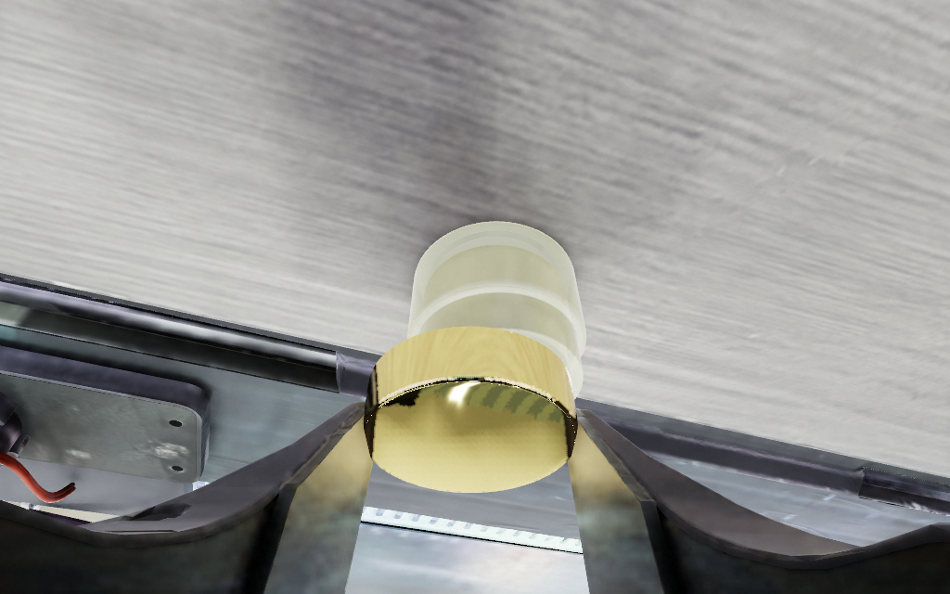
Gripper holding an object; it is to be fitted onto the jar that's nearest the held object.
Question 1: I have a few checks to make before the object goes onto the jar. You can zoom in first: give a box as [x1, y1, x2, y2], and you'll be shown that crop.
[140, 154, 580, 594]
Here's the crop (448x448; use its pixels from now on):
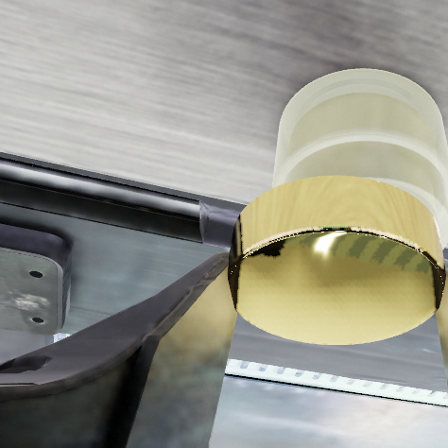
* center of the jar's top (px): (364, 235)
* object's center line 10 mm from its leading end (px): (336, 276)
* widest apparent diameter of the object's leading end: 207 px
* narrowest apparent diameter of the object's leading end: 121 px
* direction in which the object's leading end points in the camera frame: [0.00, -0.70, 0.71]

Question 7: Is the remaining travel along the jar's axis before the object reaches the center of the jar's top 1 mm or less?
no
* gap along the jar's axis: 4.5 mm
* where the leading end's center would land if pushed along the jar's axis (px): (336, 230)
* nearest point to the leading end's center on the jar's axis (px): (365, 248)
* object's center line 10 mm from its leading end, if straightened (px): (336, 276)

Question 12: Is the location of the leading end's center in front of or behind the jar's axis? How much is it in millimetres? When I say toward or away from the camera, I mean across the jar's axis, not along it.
in front, 2.3 mm

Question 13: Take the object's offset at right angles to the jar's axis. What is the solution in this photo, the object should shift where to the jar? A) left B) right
B

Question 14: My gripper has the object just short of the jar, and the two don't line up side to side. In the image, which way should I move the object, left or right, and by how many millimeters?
Right, 7.8 mm
